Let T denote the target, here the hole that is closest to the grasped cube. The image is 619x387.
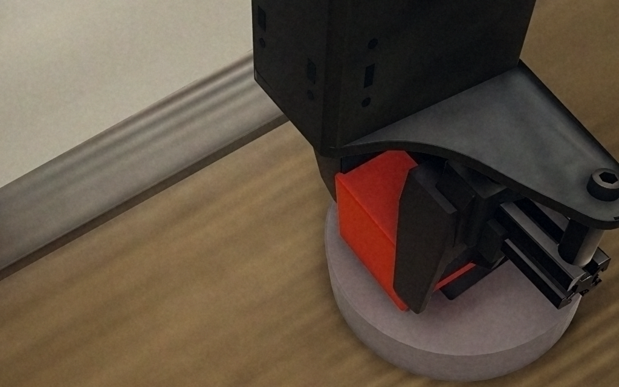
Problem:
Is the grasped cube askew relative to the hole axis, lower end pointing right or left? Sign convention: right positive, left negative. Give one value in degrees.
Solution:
-2

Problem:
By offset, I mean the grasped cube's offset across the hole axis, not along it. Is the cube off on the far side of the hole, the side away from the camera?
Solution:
No

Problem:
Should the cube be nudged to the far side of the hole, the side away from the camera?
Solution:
Yes

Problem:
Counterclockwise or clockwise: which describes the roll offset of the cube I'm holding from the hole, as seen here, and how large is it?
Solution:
Clockwise, 2°.

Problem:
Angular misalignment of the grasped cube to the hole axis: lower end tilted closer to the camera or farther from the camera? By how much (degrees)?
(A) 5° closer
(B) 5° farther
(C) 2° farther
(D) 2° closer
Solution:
D
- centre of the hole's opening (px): [456, 229]
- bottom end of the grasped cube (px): [412, 245]
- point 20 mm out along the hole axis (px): [460, 188]
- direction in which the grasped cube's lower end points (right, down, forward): [0.07, 0.58, 0.81]

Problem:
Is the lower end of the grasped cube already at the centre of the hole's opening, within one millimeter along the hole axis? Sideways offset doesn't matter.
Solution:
yes
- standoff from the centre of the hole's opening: 0.7 mm
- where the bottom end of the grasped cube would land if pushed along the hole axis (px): [412, 247]
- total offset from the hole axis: 13.3 mm
